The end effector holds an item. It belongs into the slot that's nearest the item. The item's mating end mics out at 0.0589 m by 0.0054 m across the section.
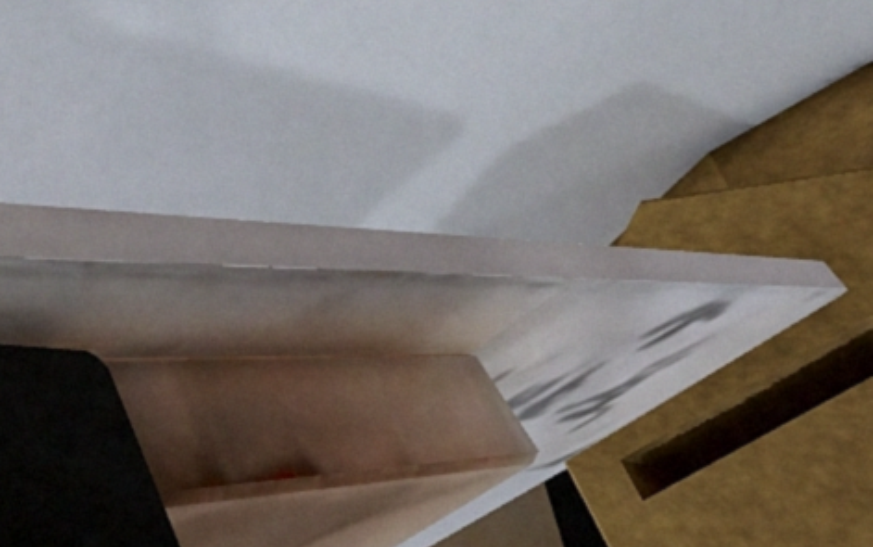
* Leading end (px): (679, 373)
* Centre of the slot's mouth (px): (772, 401)
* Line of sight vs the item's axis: 22 degrees
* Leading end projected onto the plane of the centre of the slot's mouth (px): (784, 402)
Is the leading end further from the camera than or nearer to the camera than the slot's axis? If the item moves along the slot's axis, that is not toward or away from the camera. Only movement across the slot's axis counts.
Nearer
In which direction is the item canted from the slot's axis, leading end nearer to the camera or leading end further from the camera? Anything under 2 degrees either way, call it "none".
Further
